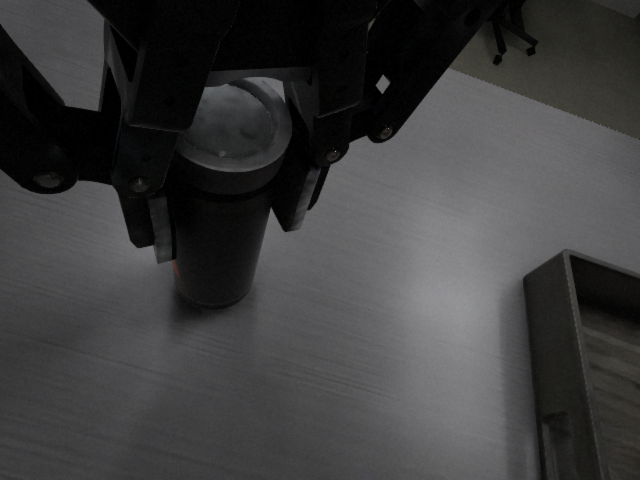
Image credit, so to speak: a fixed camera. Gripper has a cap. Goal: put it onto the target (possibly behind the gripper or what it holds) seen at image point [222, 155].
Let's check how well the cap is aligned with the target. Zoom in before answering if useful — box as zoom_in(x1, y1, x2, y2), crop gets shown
zoom_in(120, 50, 350, 280)
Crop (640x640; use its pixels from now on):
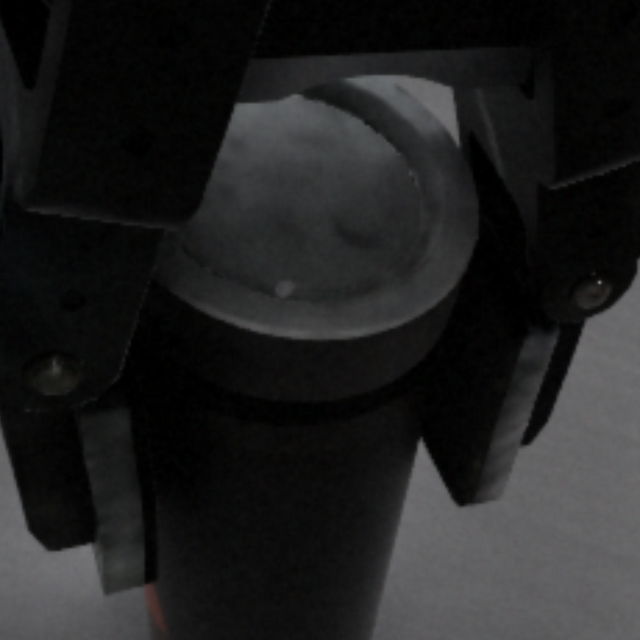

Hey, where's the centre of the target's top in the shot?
x=283, y=294

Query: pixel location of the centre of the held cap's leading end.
x=287, y=254

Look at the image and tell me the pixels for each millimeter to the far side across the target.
6.0

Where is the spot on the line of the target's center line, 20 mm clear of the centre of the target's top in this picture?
x=292, y=164

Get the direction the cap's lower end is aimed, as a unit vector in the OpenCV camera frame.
[-0.30, 0.42, 0.85]

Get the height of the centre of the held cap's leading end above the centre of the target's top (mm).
6

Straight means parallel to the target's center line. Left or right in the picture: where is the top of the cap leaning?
Right

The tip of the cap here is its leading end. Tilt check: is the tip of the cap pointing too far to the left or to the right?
left

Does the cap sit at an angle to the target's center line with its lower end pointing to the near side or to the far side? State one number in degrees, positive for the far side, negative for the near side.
6

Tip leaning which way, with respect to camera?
Away from the camera.

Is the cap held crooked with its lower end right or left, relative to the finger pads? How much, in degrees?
0°

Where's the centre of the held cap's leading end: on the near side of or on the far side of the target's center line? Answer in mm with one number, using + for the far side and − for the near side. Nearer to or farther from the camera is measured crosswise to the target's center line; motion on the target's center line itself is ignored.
0

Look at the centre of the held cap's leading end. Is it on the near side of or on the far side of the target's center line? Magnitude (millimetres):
0 mm
